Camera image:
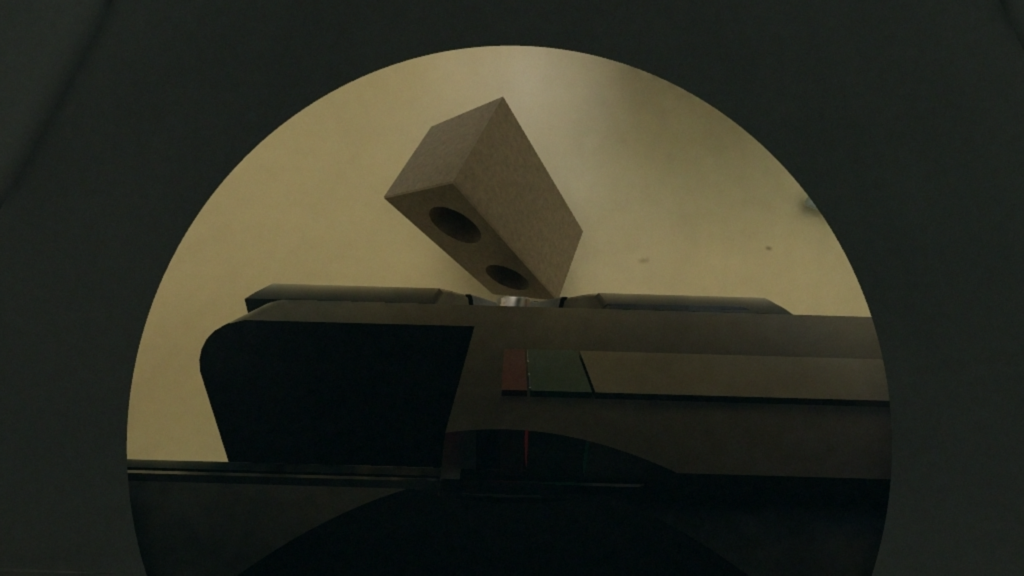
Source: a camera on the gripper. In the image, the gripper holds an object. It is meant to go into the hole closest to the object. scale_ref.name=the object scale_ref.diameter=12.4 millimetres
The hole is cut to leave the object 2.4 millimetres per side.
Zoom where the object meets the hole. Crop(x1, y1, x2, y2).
crop(460, 220, 590, 350)
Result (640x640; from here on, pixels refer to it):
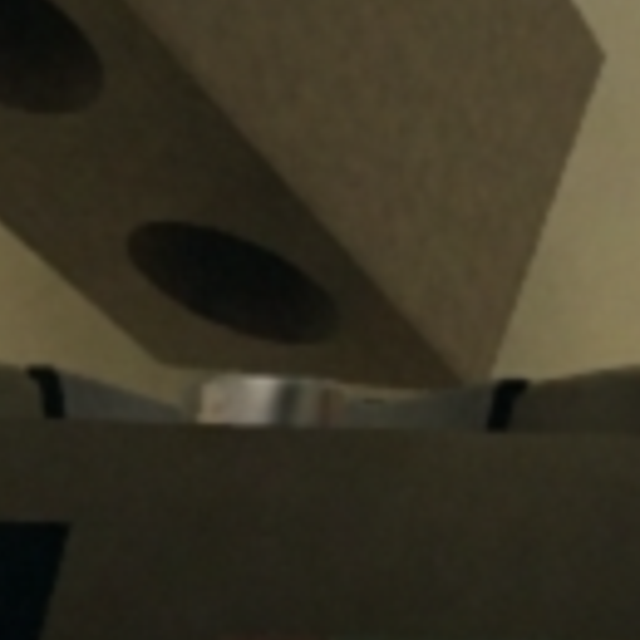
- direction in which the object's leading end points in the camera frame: [0.02, -0.99, 0.16]
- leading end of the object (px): (264, 386)
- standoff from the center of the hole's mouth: 7.1 mm
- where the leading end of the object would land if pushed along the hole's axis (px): (299, 301)

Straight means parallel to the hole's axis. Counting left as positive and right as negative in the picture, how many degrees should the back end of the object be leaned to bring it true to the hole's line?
22°

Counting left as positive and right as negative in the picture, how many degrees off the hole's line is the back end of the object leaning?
-22°
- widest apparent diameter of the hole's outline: 232 px
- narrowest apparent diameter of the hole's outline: 89 px

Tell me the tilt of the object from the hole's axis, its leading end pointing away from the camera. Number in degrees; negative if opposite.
-11
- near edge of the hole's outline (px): (249, 241)
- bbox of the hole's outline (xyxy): [126, 220, 341, 345]
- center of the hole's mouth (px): (232, 285)
